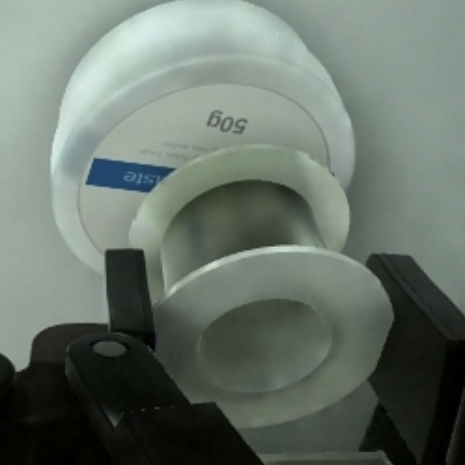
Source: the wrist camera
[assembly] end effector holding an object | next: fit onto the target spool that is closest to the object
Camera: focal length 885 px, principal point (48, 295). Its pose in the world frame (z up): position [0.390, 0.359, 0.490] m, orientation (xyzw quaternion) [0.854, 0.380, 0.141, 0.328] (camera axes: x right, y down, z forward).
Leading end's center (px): (236, 236)
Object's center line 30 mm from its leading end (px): (259, 341)
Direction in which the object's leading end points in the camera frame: [0.02, -0.67, 0.74]
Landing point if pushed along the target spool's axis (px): (234, 229)
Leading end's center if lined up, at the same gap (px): (202, 196)
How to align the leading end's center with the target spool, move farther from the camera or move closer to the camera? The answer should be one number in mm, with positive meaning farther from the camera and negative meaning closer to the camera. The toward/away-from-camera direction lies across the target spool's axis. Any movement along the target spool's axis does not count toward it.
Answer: -11.5
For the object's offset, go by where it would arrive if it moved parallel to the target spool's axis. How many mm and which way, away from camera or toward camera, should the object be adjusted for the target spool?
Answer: 11.5 mm toward the camera.
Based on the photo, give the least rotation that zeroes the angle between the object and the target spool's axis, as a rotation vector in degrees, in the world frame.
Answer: [0, 0, 0]
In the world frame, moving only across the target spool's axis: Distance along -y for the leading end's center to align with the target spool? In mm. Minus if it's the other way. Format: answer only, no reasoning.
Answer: -0.6
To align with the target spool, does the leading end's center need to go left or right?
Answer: Left
